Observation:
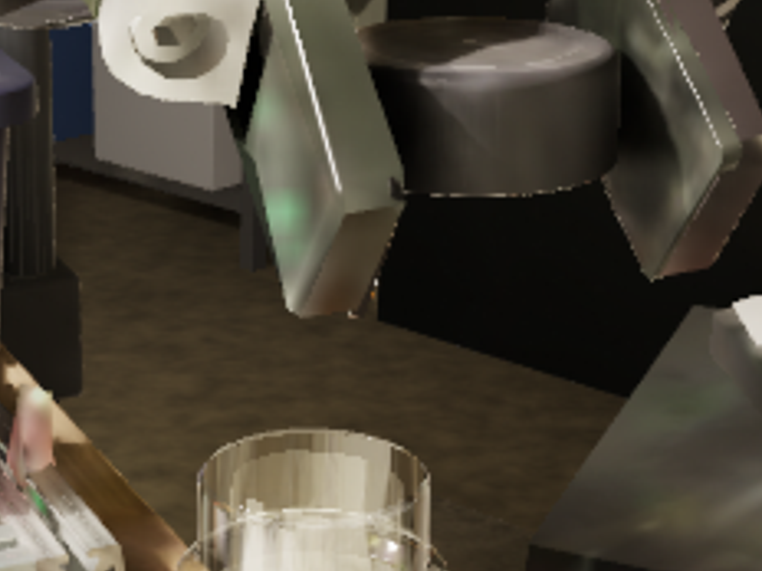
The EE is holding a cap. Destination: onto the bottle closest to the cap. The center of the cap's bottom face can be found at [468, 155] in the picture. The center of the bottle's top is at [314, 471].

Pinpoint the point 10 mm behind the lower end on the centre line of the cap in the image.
[470, 59]

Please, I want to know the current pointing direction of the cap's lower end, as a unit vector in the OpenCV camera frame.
[0.00, 0.95, 0.32]

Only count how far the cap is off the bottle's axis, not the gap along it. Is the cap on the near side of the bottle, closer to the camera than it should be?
No

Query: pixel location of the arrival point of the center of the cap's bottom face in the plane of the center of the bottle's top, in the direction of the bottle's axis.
[455, 450]

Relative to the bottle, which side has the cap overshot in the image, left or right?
Right

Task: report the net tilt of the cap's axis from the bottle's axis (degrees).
1°
